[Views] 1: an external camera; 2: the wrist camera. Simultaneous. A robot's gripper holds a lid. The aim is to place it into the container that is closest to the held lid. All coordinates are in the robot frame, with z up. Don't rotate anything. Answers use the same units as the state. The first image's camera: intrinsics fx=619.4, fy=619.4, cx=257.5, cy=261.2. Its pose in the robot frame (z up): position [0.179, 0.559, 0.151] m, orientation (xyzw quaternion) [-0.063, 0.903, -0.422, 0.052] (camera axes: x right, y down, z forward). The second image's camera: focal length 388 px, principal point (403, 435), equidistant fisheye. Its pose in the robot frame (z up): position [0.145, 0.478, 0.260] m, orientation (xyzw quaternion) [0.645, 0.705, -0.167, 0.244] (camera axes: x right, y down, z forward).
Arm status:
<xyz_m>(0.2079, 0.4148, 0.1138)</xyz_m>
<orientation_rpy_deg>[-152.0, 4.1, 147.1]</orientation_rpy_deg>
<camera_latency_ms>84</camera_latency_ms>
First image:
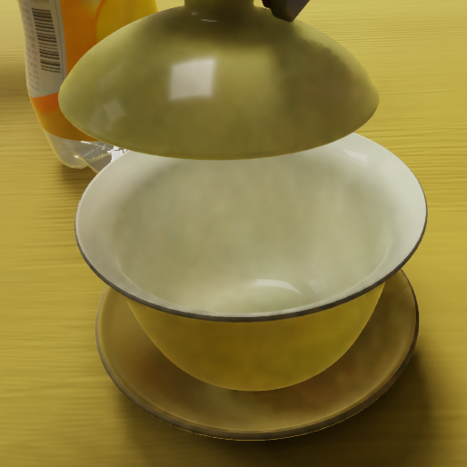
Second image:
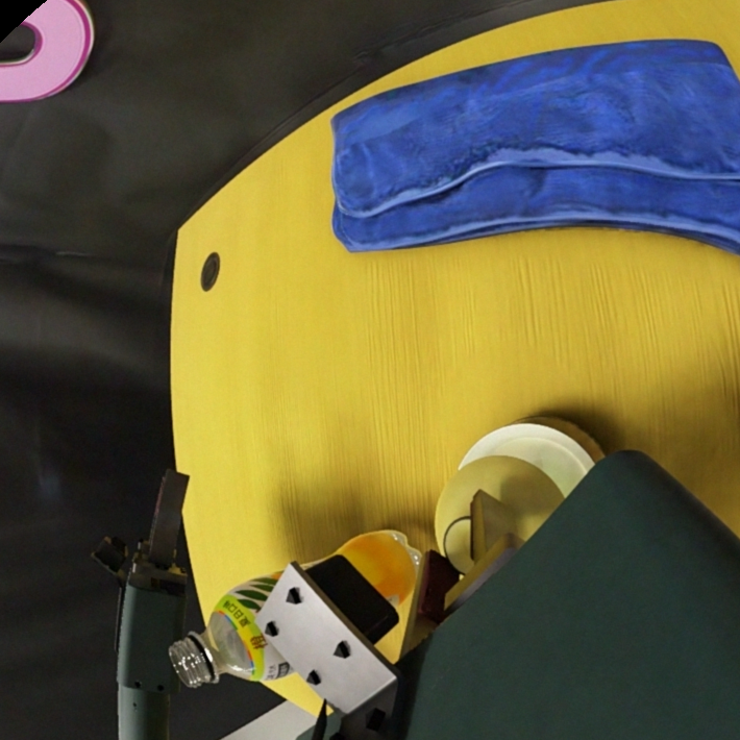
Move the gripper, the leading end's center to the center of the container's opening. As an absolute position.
(0.2014, 0.4188, 0.0866)
